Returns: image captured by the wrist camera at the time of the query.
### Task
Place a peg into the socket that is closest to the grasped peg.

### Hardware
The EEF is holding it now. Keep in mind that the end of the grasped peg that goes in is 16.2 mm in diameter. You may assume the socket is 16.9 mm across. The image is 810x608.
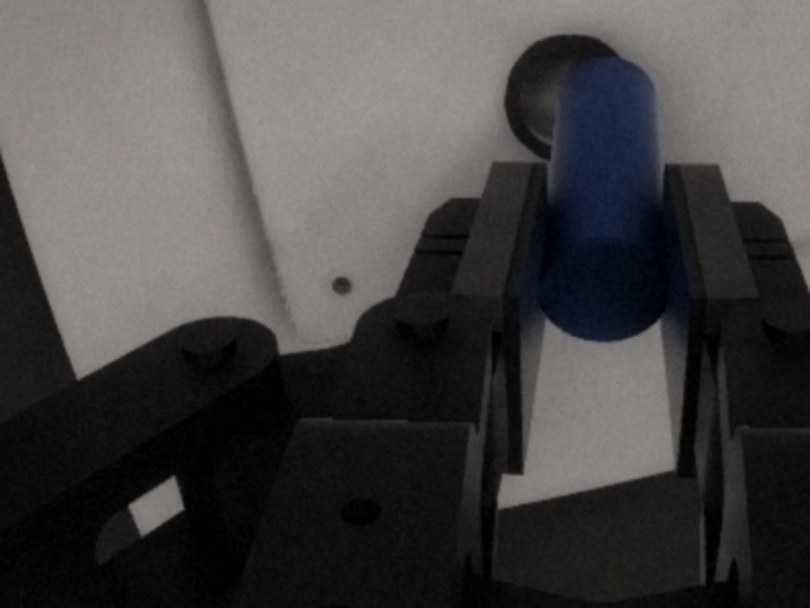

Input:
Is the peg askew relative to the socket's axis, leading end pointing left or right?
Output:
Right

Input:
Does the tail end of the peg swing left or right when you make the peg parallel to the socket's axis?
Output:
Right

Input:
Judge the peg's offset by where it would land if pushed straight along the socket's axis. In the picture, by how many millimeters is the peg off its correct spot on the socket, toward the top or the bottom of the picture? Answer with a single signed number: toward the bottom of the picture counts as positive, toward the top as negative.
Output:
-0.7 mm

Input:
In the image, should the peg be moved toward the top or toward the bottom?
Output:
Bottom

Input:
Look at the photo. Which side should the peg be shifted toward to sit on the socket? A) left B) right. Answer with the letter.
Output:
A

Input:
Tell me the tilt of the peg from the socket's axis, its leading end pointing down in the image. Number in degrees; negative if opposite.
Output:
-17

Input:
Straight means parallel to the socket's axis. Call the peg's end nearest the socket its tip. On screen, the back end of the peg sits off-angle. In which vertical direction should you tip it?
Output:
Up

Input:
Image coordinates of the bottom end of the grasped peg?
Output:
(607, 100)

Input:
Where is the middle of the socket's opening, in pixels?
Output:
(571, 100)

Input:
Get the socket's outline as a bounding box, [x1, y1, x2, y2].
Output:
[519, 49, 621, 150]

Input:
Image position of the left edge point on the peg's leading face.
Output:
(557, 96)

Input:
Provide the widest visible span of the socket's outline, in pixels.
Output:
103 px

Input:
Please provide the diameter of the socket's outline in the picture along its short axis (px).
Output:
99 px

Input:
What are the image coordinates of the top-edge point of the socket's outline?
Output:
(571, 48)

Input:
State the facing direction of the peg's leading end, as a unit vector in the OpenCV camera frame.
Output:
[0.09, -0.54, 0.84]

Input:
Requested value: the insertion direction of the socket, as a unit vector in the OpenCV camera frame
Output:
[-0.08, -0.26, 0.96]

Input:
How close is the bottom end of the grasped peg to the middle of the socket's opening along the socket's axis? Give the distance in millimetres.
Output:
Hard to tell from nearly end-on: about 0 to 18 mm. A look from the side would help.

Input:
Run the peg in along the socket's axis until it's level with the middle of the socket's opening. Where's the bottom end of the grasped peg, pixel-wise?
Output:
(602, 95)

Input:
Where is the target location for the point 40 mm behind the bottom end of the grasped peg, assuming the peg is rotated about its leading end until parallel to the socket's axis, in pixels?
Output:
(663, 158)
